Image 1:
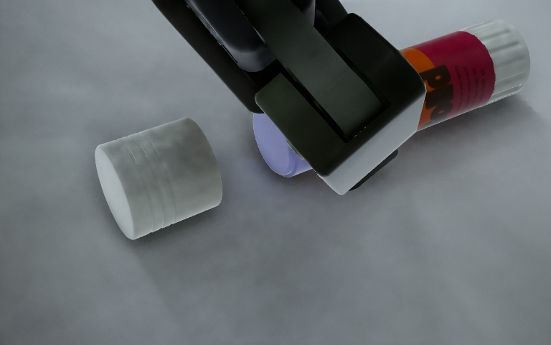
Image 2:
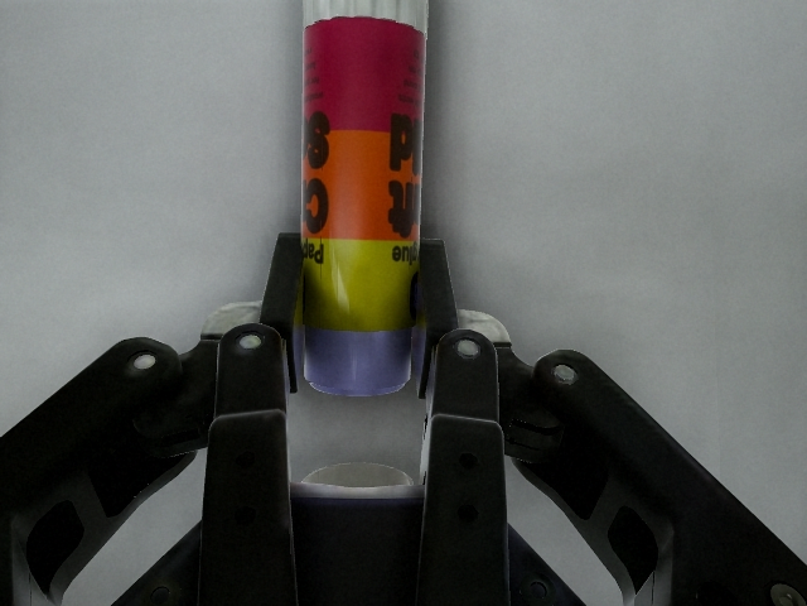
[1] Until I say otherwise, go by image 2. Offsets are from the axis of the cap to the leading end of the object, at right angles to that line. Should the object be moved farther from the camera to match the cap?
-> No
